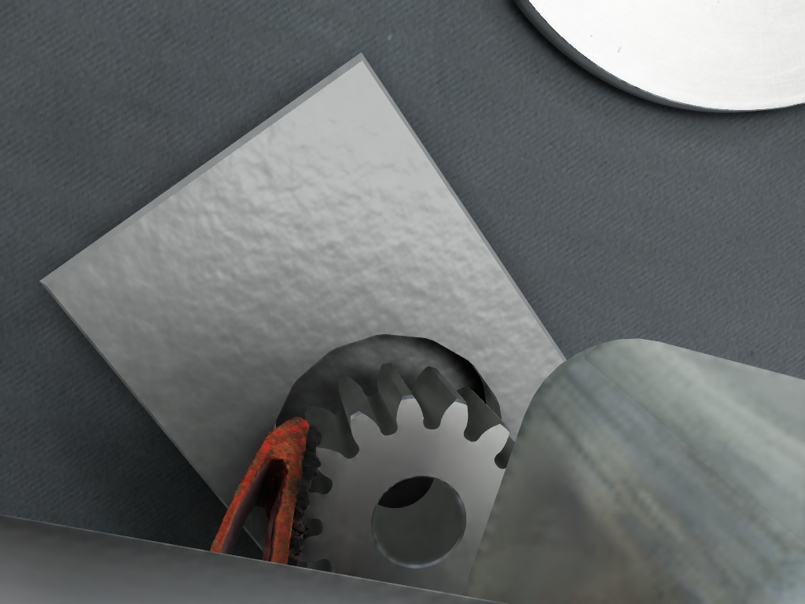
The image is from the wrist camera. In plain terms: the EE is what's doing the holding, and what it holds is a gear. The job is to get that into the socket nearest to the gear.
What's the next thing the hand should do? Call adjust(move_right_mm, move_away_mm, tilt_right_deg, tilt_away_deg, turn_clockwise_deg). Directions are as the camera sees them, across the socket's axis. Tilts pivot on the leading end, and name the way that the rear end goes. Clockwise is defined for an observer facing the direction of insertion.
adjust(0.1, -3.0, -3, 2, 0)

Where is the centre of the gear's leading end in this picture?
[396, 469]

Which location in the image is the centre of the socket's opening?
[390, 448]

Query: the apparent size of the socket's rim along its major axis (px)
235 px

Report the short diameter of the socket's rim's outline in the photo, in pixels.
219 px

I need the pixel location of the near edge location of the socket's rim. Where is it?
[358, 338]

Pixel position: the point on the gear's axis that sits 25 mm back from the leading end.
[418, 521]

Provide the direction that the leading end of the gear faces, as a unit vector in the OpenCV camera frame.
[-0.15, -0.14, 0.98]

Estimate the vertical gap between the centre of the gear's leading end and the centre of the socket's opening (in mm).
4 mm

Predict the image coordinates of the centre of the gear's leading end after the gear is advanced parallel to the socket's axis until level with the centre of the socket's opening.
[394, 462]
